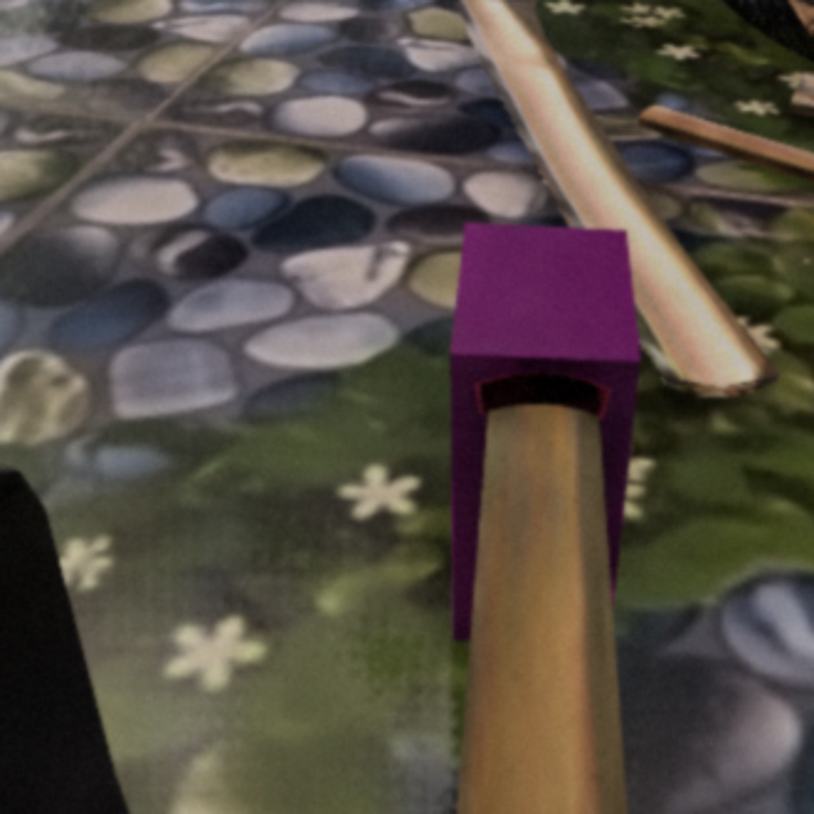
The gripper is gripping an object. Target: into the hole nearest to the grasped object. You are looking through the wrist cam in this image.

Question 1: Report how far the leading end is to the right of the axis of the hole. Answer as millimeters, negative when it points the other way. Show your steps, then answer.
Leading end at [543, 418], hole at [542, 394]
Gap along the axis ≈ 4.6 mm
Pushed straight in, it lands at [543, 405]
Its miss has a component of 0.9 px right
Scale that way ≈ 4.95 px/mm
Offset = 0.9 / 4.95 = 0.2 mm
=> 0.2

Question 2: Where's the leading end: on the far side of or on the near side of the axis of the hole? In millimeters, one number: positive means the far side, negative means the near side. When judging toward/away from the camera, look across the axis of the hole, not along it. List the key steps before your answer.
Leading end at [543, 418], hole at [542, 394]
Gap along the axis ≈ 4.6 mm
Pushed straight in, it lands at [543, 405]
Its miss has a component of 11.2 px to the far side
Scale that way ≈ 4.06 px/mm
Offset = 11.2 / 4.06 = 2.8 mm
=> 2.8
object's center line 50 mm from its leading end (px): [543, 574]
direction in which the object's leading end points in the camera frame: [-0.03, -0.56, 0.83]
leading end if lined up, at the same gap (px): [542, 407]
